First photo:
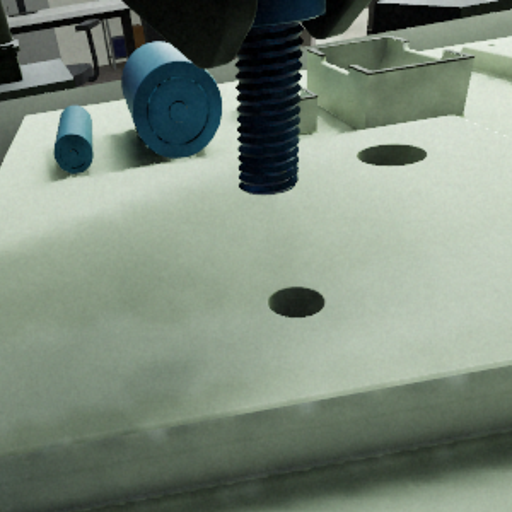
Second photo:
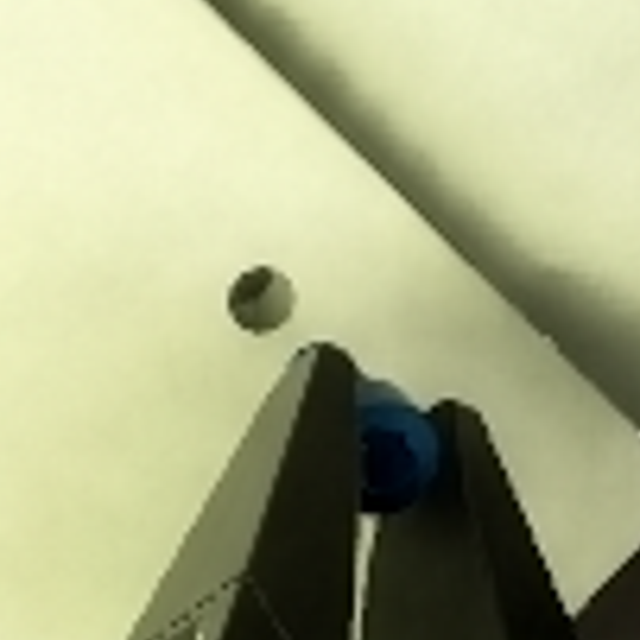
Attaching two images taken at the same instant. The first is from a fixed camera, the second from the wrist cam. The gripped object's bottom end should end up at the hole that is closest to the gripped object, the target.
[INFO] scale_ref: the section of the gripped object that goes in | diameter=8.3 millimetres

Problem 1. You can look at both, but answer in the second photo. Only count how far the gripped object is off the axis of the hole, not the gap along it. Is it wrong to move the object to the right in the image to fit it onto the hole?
Yes

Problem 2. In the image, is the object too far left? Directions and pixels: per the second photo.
No

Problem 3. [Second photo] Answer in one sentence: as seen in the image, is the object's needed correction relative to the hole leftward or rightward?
Its needed correction is leftward.

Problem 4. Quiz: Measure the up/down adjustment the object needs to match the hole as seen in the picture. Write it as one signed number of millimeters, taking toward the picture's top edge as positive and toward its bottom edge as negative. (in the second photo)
+3 mm

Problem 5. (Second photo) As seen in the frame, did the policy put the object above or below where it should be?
Below

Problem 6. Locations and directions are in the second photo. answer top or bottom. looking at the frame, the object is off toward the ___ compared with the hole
bottom
